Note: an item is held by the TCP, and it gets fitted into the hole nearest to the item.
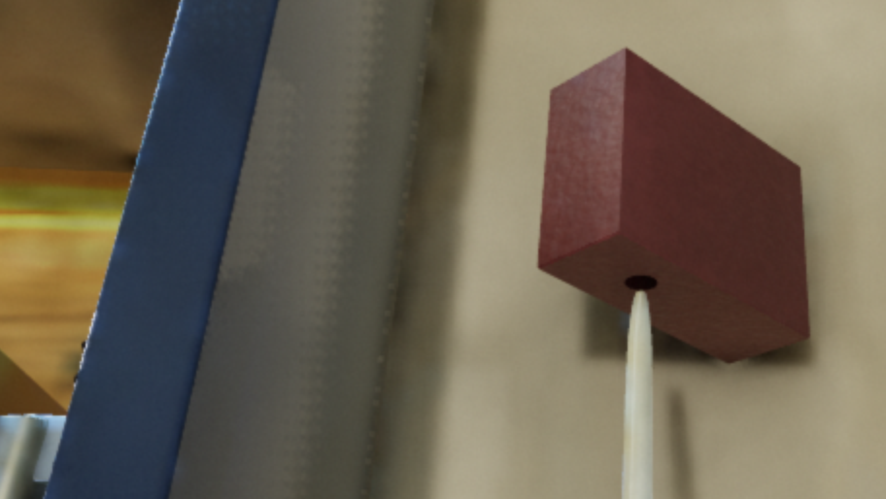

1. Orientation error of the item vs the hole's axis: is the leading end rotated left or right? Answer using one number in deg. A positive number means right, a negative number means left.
0
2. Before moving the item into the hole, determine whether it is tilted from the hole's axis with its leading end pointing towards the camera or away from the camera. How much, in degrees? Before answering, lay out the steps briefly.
If it were straight, the item would be seen about 63° from end-on
It's seen about 41° from end-on
Its back end leans 63 - 41 = 22° towards the camera, so its leading end points away from the camera
So: 22° away
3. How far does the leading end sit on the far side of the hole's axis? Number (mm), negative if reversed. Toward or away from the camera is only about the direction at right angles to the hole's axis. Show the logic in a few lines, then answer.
Leading end at (640, 293), hole at (641, 282)
Gap along the axis ≈ 7.1 mm
Pushed straight in, it lands at (641, 266)
Its miss has a component of 16.8 px towards the camera
Scale that way ≈ 1.97 px/mm
Offset = 16.8 / 1.97 = 8.5 mm
So: -8.5
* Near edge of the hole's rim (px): (641, 275)
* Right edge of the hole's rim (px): (657, 283)
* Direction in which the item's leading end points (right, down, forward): [0.06, -0.59, 0.80]
